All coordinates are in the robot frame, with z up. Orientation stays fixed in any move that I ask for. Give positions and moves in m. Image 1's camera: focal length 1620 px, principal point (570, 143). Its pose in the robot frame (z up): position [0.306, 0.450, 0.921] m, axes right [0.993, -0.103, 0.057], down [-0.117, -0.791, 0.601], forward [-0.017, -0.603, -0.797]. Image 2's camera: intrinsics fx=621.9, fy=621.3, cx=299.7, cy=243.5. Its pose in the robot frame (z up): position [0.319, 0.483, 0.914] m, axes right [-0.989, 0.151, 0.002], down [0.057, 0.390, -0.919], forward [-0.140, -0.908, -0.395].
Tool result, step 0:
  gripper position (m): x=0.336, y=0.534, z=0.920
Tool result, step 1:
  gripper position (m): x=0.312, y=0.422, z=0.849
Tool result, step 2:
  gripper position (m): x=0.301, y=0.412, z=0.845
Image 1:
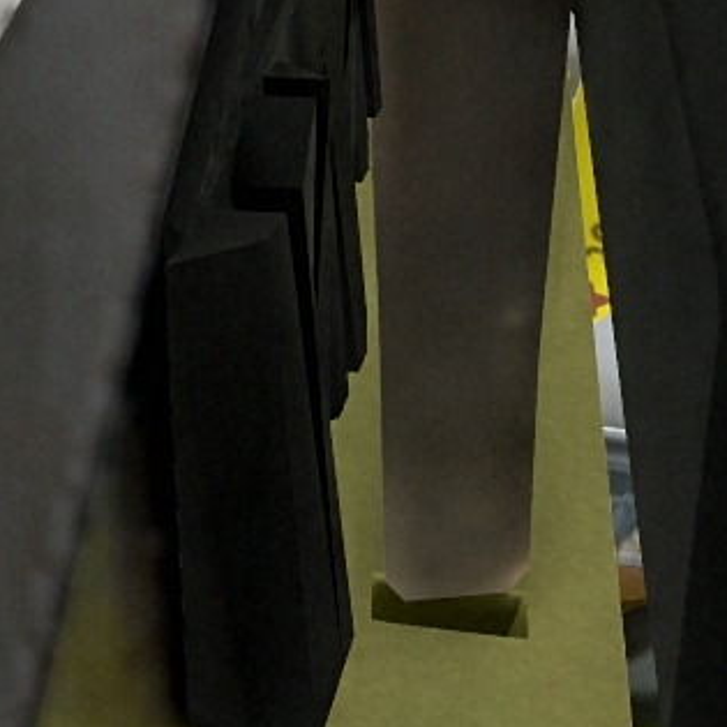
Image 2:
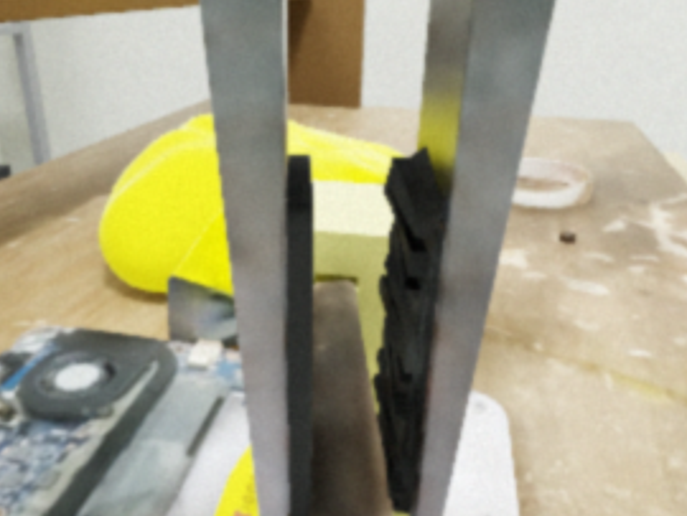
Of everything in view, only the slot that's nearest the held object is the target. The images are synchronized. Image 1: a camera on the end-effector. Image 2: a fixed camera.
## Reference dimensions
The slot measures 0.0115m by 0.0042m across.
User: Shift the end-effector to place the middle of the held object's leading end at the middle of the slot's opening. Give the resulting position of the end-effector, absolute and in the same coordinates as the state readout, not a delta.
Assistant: x=0.300, y=0.408, z=0.843
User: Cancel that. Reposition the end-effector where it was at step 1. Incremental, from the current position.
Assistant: x=0.011, y=0.010, z=0.004
